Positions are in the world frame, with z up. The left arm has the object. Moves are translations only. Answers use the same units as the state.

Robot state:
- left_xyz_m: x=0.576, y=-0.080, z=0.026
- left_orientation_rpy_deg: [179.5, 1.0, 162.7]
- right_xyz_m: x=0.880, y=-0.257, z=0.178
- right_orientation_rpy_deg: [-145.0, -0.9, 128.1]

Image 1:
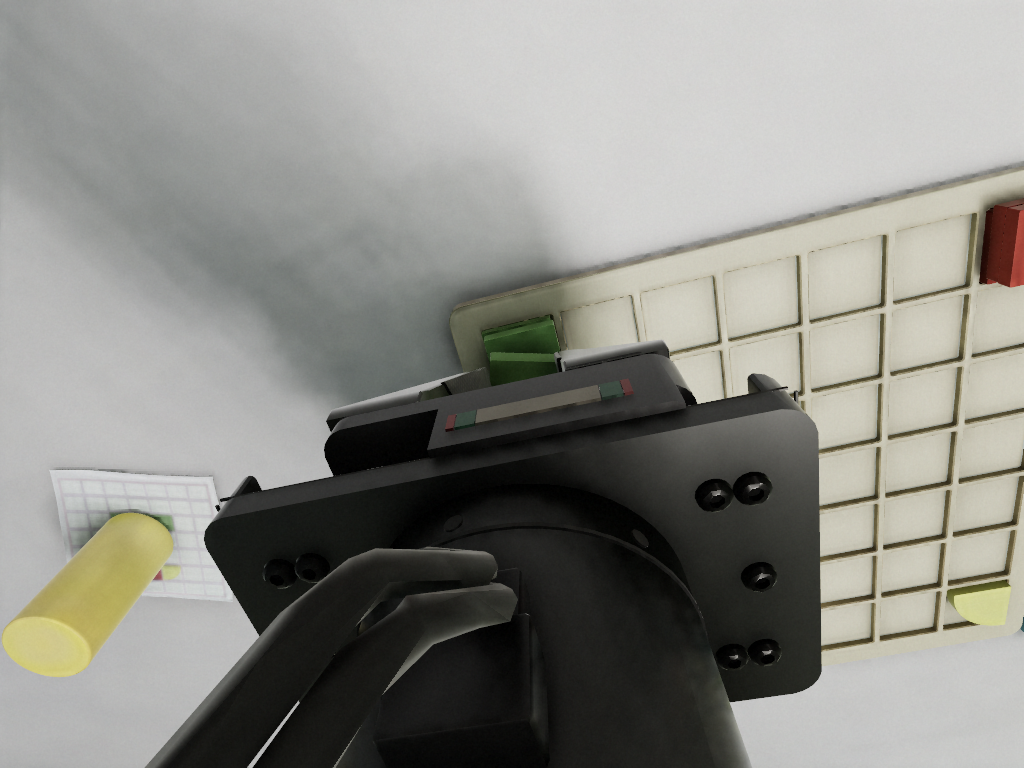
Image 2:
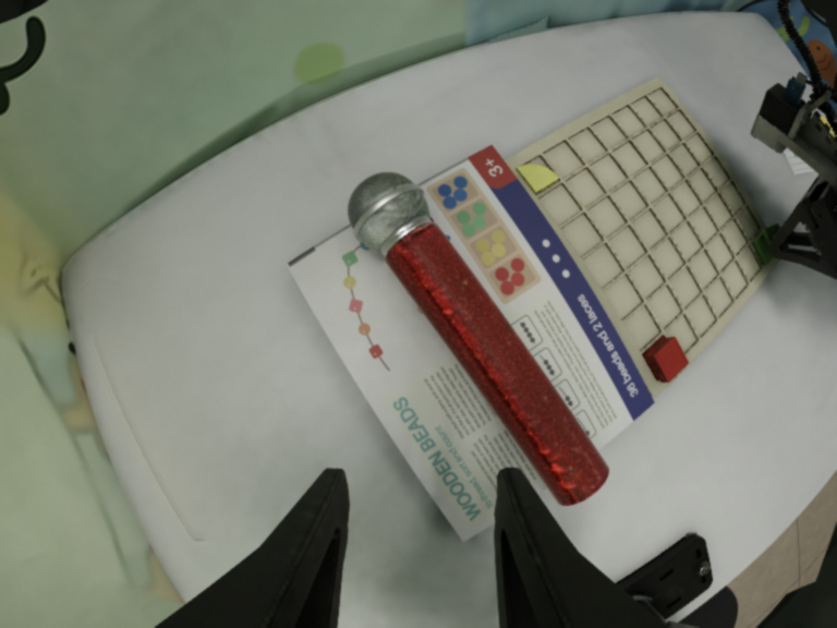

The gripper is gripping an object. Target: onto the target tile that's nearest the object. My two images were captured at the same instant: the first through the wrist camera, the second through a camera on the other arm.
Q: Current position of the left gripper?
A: x=0.576, y=-0.080, z=0.026
